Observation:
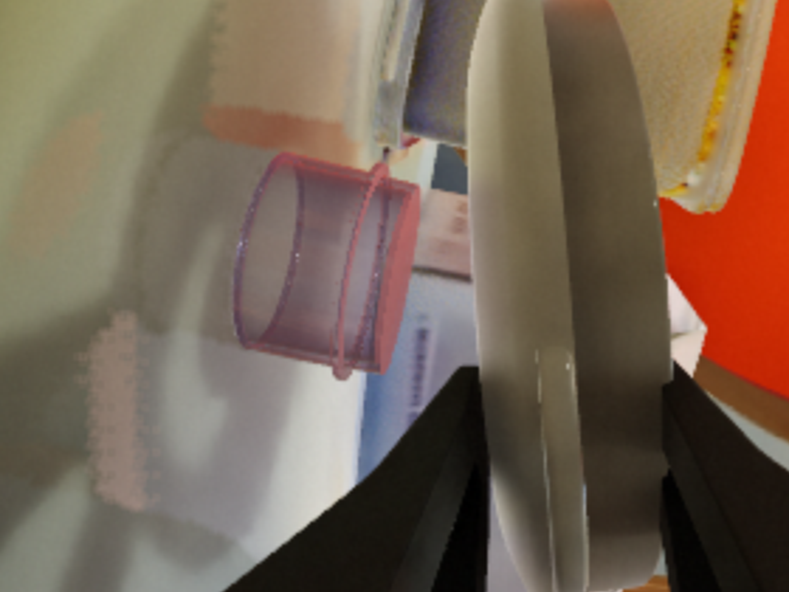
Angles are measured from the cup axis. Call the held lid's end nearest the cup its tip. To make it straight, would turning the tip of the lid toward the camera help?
Yes
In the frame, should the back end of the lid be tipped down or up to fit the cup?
down
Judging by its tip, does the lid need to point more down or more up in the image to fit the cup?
up
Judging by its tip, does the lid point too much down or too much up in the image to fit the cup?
down
